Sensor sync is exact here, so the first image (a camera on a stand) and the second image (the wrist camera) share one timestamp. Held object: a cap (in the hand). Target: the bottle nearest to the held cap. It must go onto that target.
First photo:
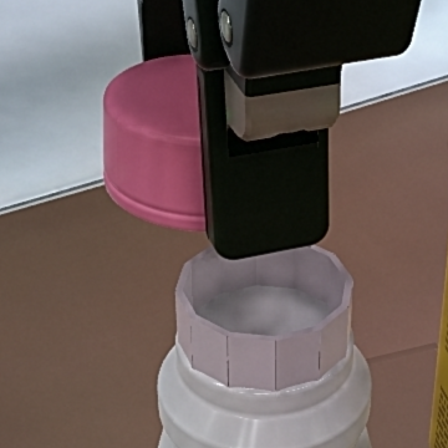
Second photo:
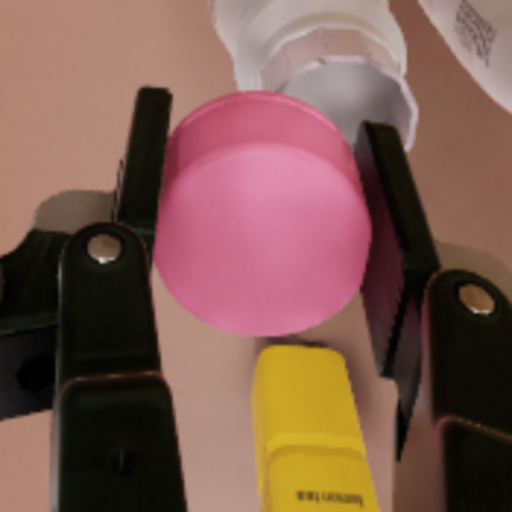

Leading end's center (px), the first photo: (207, 182)
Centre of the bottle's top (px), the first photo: (265, 284)
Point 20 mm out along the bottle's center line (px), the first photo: (265, 197)
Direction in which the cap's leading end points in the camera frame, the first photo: [-0.08, 0.84, 0.53]
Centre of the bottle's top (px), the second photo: (340, 124)
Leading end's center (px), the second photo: (256, 177)
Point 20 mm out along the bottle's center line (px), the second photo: (362, 189)
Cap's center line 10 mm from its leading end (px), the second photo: (258, 212)
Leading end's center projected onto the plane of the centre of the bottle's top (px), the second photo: (250, 137)
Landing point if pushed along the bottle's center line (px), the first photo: (209, 236)
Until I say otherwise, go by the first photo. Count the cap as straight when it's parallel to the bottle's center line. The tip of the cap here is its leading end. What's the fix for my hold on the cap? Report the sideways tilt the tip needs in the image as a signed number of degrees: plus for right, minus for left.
2.2°
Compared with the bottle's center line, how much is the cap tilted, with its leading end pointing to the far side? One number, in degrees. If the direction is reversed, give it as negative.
-3.8
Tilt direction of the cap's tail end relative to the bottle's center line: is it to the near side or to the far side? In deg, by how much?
3.8 deg to the far side
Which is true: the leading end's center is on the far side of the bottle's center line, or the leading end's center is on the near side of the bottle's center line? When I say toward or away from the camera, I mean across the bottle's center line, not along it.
Far side
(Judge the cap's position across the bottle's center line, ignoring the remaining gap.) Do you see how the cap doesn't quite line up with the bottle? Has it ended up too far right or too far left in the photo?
It's ended up too far left.
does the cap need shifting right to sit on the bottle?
yes
